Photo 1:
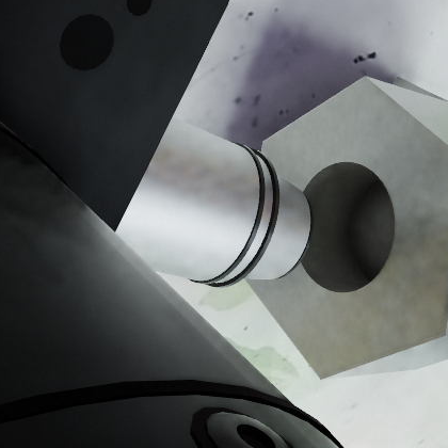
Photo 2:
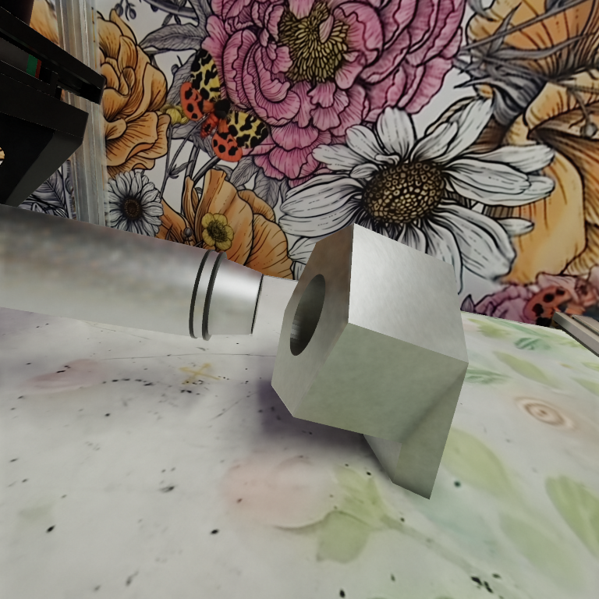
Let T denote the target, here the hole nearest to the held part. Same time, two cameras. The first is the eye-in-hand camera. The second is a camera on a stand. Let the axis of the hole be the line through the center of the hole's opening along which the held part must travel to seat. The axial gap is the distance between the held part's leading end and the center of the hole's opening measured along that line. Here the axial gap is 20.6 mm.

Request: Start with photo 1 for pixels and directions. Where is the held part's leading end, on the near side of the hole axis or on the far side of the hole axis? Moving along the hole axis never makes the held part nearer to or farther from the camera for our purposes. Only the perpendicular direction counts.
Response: far side
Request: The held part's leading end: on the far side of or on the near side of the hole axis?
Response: far side
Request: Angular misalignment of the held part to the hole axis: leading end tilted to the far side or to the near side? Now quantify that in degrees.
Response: near side, 6 degrees
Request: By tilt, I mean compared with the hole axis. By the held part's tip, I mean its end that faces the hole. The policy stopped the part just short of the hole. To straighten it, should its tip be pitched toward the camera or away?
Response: Its tip should be pitched away from the camera.
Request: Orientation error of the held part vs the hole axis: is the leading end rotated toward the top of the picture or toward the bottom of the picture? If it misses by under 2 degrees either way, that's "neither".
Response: down
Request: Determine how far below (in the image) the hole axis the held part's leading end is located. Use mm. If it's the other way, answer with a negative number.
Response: 3
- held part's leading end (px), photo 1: (281, 232)
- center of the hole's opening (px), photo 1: (341, 226)
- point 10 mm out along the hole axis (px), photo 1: (317, 224)
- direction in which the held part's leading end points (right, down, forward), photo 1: [0.75, 0.31, 0.59]
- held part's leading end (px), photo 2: (258, 304)
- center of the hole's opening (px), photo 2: (306, 314)
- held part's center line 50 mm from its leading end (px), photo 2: (126, 279)
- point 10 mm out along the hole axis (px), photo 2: (283, 306)
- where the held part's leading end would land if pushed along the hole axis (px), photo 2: (306, 319)
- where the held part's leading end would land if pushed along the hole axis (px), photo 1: (333, 237)
